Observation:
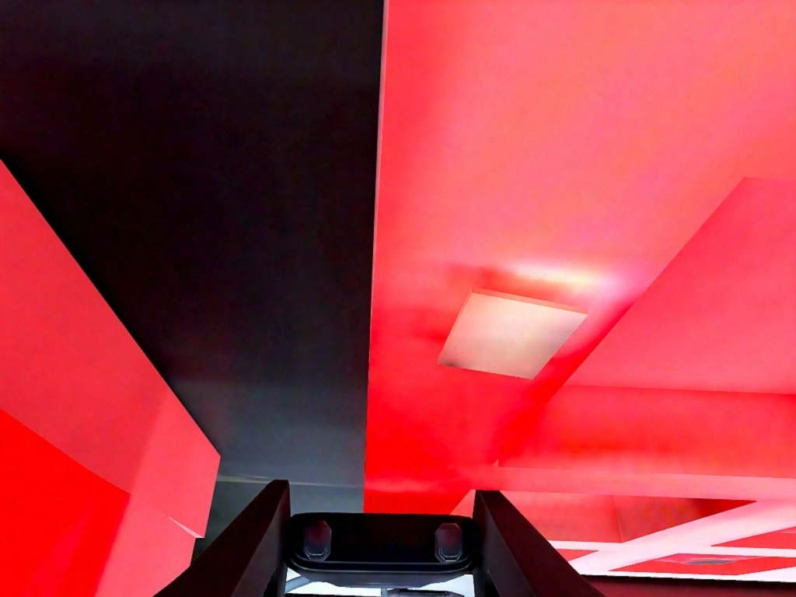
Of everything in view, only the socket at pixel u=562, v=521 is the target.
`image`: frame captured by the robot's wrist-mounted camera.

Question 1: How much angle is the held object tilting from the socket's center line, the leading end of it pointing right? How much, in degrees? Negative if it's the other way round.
-1
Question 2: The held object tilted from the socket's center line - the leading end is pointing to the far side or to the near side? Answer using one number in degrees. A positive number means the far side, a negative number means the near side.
-1
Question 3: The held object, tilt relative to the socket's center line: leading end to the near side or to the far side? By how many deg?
Near side, 1°
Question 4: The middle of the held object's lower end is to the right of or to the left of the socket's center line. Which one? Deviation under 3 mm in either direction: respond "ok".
Left
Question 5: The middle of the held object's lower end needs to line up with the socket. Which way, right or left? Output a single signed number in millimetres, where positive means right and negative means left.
+36.7
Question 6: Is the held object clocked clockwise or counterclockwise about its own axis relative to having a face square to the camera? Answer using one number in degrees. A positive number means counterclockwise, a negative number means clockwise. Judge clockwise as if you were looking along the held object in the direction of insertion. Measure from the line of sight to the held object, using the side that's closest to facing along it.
-1
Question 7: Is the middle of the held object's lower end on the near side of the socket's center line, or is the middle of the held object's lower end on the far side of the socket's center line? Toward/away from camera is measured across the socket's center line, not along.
Near side
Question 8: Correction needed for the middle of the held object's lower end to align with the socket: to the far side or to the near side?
Far side
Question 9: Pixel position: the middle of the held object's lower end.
(380, 527)
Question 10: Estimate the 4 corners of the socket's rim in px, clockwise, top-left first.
(468, 486), (761, 498), (622, 543), (432, 536)
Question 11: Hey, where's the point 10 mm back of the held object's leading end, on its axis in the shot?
(379, 583)
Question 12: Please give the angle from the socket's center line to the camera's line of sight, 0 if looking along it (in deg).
81°
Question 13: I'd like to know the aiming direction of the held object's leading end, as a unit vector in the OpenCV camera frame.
[0.01, -0.88, 0.47]
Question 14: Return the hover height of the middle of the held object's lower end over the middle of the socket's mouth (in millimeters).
3.2 mm
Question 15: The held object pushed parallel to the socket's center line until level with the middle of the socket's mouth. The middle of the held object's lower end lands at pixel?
(381, 510)
